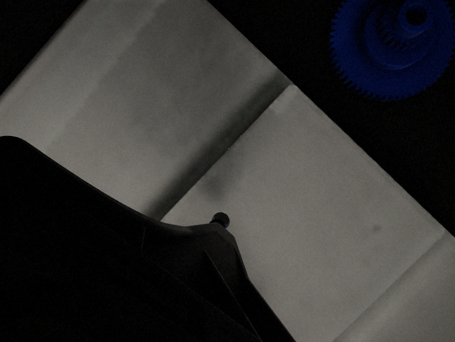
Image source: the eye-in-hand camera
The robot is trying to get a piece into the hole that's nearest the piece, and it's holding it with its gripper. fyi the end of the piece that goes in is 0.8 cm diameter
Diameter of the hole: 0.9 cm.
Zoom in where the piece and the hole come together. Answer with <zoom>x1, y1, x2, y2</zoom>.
<zoom>170, 150, 270, 250</zoom>
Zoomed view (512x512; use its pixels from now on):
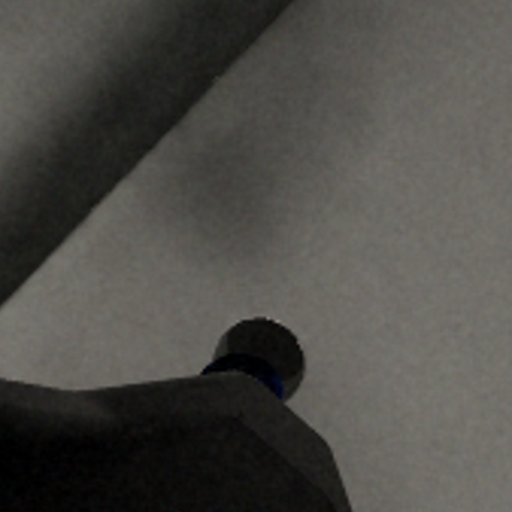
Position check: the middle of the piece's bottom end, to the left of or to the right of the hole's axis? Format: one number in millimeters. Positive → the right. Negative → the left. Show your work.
Leading end at [239, 390], hole at [258, 363]
Gap along the axis ≈ 15.8 mm
Pushed straight in, it lands at [255, 360]
Its miss has a component of 3.4 px to the left
Scale that way ≈ 10.0 px/mm
Offset = 3.4 / 10.0 = 0.3 mm
So: -0.3
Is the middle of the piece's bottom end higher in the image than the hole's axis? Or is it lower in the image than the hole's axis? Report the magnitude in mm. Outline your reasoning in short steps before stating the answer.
Leading end at [239, 390], hole at [258, 363]
Gap along the axis ≈ 15.8 mm
Pushed straight in, it lands at [255, 360]
Its miss has a component of 2.8 px toward the top of the picture
Scale that way ≈ 10.01 px/mm
Offset = 2.8 / 10.01 = 0.3 mm
So: 0.3 mm higher
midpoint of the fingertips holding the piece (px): [204, 456]
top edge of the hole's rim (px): [258, 317]
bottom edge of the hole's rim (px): [258, 408]
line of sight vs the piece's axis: 29°
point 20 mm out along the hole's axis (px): [239, 401]
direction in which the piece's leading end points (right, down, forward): [0.06, -0.36, 0.93]
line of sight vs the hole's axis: 11°
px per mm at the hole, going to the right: 10.0
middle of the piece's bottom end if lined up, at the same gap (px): [243, 393]
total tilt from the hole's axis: 18°
